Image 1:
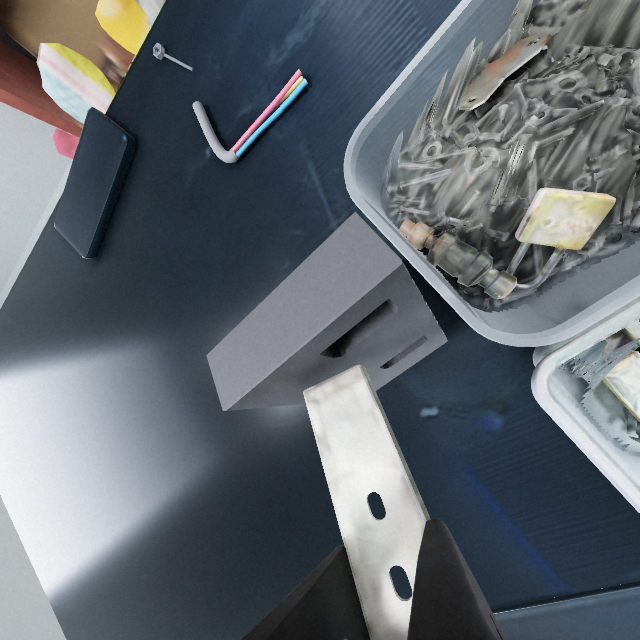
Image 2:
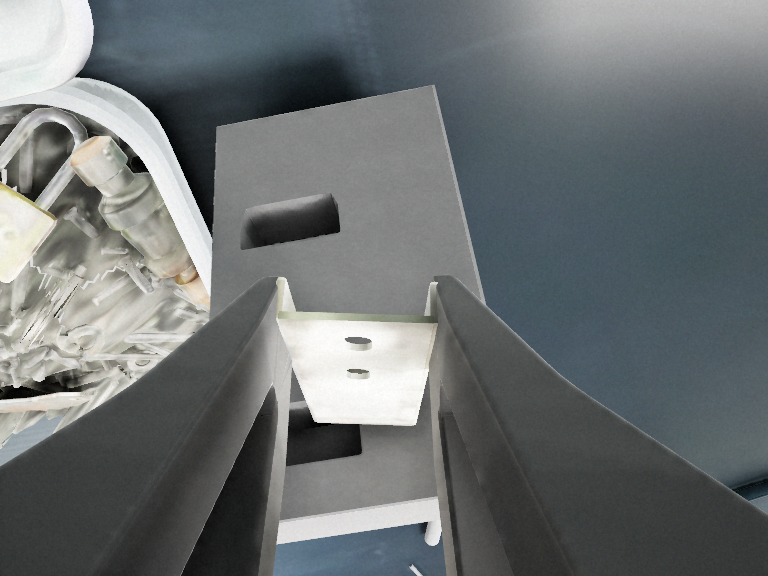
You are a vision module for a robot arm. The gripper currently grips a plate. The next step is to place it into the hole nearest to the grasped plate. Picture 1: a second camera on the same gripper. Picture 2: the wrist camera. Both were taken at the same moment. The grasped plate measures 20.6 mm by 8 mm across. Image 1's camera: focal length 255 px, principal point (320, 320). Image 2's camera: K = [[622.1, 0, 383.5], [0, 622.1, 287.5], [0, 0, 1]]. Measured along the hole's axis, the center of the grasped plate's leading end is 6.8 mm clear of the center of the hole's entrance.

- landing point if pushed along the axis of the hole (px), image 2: (371, 416)
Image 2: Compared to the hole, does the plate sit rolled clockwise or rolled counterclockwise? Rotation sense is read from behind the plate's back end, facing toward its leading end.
clockwise
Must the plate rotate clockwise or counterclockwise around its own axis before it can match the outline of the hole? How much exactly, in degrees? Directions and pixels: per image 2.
9° counterclockwise
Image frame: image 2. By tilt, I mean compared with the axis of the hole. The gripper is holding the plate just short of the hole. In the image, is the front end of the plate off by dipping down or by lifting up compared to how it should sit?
up
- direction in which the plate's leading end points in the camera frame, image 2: [-0.01, 0.43, 0.90]
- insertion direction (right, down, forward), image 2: [0.14, 0.51, 0.85]
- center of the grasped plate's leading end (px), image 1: (335, 379)
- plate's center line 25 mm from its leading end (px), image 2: (362, 367)
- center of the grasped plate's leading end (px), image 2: (365, 405)
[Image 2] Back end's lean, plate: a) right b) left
a
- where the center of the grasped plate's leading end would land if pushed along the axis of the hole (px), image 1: (325, 361)
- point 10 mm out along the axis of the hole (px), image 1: (379, 358)
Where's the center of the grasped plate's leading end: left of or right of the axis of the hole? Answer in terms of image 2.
right
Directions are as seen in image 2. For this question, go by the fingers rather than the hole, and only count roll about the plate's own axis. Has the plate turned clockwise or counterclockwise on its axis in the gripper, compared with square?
clockwise
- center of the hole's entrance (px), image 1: (361, 332)
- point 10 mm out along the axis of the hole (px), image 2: (285, 416)
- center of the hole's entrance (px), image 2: (298, 432)
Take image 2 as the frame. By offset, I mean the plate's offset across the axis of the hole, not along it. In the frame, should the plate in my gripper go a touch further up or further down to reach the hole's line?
down
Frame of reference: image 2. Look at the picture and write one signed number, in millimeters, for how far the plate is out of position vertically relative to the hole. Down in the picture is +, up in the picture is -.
-2.7 mm
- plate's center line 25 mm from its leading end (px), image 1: (365, 466)
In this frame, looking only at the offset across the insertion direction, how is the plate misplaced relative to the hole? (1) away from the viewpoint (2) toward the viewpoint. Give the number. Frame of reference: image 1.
1
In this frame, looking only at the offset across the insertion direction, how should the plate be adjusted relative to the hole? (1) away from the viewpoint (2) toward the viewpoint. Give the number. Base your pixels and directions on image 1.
2
